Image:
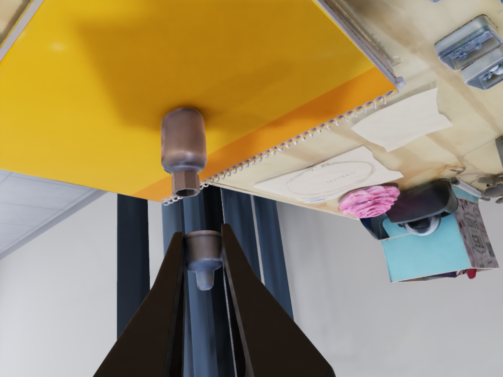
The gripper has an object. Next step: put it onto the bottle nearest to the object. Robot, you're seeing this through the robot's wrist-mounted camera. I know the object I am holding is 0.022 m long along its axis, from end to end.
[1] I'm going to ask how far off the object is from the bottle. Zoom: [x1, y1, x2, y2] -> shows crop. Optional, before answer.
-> [120, 140, 280, 300]
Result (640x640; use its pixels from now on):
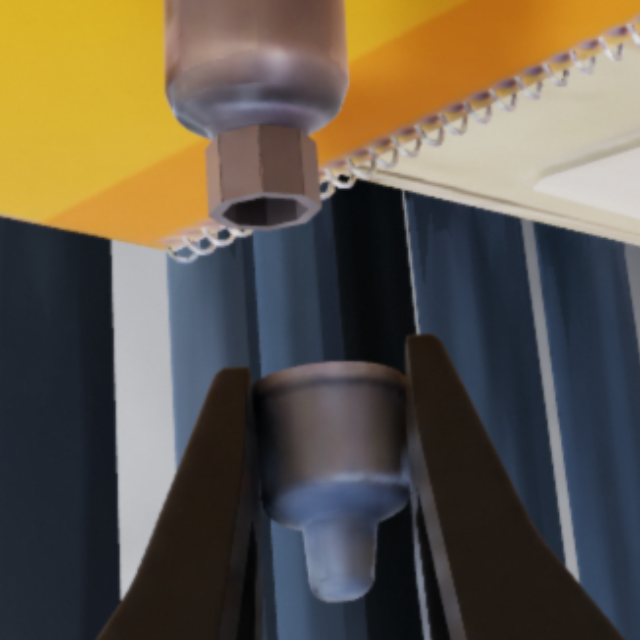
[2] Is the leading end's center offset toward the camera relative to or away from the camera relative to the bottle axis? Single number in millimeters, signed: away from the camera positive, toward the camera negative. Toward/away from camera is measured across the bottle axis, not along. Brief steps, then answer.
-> Leading end at (328, 389), bottle at (265, 212)
Gap along the axis ≈ 23.0 mm
Pushed straight on, it lands at (312, 188)
Its miss has a component of 20.7 px toward the camera
Scale that way ≈ 3.11 px/mm
Offset = 20.7 / 3.11 = 6.7 mm
Final answer: -6.7
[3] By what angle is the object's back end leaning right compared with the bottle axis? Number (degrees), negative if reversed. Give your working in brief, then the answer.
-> Leading end at (328, 389)
20 mm back along its center line: (340, 576)
If it were straight, that would be at (343, 581)
The difference has a component of 2.2 px left
At about 10.0 px/mm, that's 2.2 / 10.0 = 0.2 mm
Its back end leans asin(0.2 / 20) = 1° that way, so its leading end points right
Final answer: -1
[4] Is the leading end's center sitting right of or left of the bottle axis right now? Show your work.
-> Leading end at (328, 389), bottle at (265, 212)
Gap along the axis ≈ 23.0 mm
Pushed straight on, it lands at (312, 188)
Its miss has a component of 48.6 px right
Scale that way ≈ 8.92 px/mm
Offset = 48.6 / 8.92 = 5.4 mm
Final answer: right
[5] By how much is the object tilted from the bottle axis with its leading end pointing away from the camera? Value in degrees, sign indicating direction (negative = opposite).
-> 7
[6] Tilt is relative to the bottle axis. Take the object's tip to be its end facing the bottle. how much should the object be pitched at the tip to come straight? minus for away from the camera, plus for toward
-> +7°
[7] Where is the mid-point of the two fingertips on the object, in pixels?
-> (330, 385)
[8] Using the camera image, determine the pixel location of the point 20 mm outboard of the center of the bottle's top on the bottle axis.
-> (276, 381)
